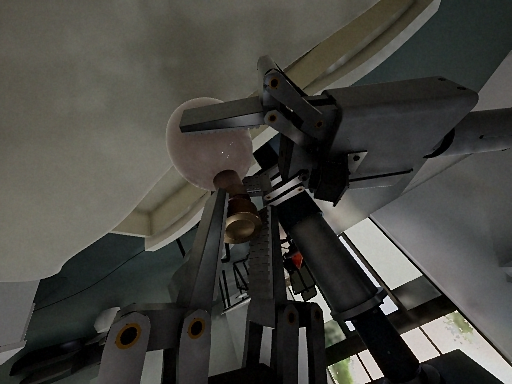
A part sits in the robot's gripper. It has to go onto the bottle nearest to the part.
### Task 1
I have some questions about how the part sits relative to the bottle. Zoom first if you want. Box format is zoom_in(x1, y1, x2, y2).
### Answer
zoom_in(180, 140, 280, 240)
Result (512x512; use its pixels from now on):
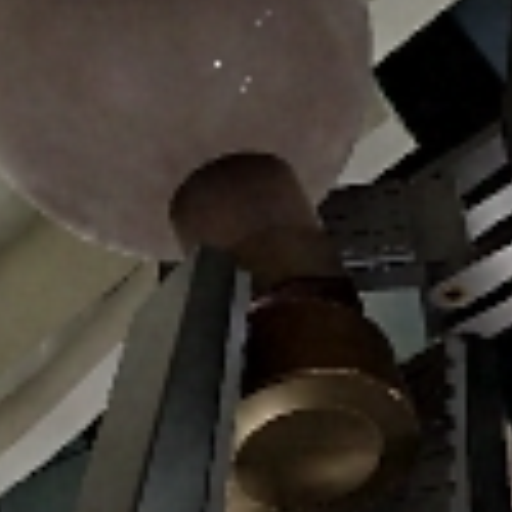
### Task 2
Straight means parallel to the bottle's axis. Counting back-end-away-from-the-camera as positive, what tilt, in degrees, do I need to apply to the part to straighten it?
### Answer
17 degrees
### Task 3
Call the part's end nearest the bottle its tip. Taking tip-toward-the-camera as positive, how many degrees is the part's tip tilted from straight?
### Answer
-17 degrees
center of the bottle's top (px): [291, 328]
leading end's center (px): [291, 380]
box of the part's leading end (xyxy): [183, 296, 394, 454]
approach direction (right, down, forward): [-0.40, -0.73, 0.56]
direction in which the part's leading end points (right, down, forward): [-0.24, -0.58, 0.78]
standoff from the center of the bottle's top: 9.3 mm
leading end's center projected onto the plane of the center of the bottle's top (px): [270, 328]
